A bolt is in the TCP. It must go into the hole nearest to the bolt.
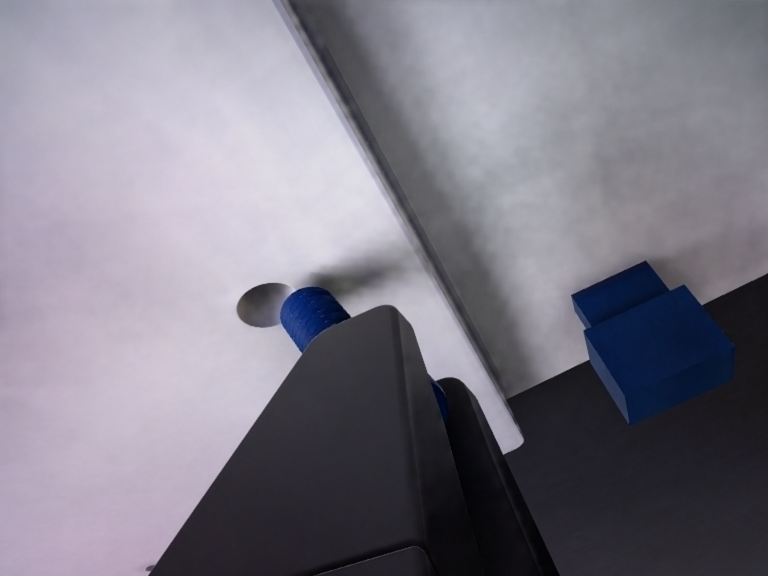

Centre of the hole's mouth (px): (269, 306)
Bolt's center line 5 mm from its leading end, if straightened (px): (314, 336)
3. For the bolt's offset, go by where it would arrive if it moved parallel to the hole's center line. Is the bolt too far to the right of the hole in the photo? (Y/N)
Y
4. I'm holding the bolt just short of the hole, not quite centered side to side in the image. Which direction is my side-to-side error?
Rightward.
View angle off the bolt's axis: 35°
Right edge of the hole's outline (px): (299, 298)
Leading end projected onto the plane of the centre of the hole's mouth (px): (301, 292)
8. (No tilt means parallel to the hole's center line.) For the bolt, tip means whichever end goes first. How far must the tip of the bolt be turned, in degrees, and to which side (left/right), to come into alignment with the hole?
12 degrees, right
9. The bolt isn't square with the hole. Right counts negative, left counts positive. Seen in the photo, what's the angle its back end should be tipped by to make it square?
12°
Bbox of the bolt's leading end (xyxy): [279, 284, 333, 335]
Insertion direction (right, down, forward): [-0.28, -0.69, 0.67]
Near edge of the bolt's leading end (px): (299, 286)
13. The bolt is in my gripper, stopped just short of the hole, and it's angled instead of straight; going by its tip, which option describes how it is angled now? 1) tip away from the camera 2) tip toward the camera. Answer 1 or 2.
1
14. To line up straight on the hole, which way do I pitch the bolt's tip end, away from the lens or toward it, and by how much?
Toward the lens, 15°
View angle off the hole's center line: 47°
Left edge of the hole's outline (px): (238, 314)
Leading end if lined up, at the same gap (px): (273, 324)
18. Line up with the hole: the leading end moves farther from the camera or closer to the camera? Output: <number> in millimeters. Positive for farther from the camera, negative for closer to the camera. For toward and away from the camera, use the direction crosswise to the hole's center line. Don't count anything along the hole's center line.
1.2
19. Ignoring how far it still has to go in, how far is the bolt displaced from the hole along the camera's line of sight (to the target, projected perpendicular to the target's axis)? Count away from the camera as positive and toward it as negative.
-1.2 mm
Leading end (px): (306, 310)
